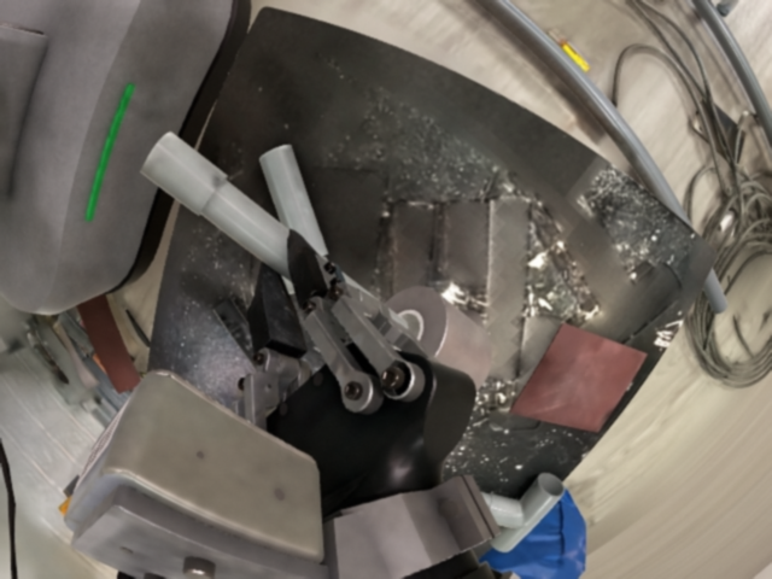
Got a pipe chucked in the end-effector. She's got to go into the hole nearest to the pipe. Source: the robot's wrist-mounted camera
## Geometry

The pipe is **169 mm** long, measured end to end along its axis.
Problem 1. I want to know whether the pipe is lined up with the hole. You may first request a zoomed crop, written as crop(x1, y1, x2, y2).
crop(330, 270, 460, 400)
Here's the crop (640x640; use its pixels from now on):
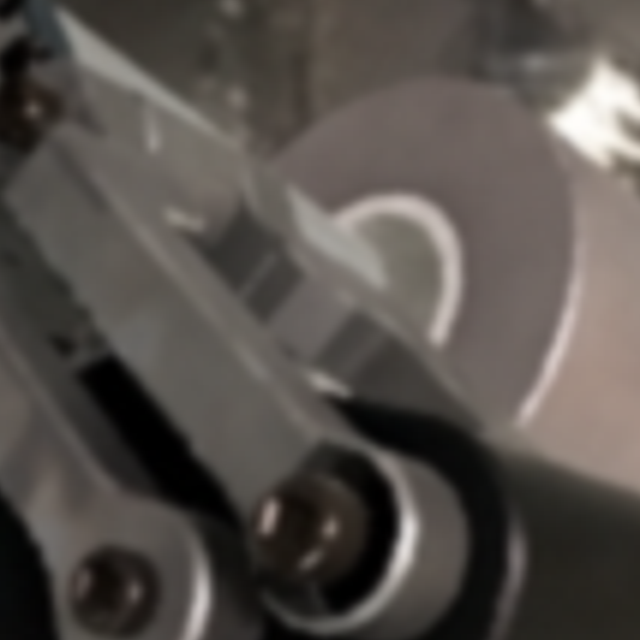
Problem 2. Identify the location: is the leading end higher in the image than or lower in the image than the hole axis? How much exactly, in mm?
lower, 3.0 mm
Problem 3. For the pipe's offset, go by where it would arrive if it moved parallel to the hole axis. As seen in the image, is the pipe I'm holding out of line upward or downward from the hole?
downward
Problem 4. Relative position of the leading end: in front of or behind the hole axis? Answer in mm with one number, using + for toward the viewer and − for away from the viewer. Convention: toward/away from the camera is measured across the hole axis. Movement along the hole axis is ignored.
-0.2
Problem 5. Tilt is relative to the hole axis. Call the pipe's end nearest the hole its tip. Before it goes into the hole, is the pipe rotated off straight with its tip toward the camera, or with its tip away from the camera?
It's rotated with its tip toward the camera.
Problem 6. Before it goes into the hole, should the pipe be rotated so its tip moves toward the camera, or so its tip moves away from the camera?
It should be rotated so its tip moves away from the camera.
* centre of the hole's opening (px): [354, 310]
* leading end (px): [319, 318]
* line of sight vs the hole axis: 48°
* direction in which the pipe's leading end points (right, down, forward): [0.70, 0.56, 0.45]
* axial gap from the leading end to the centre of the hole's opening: 3.9 mm
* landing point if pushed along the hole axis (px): [340, 330]
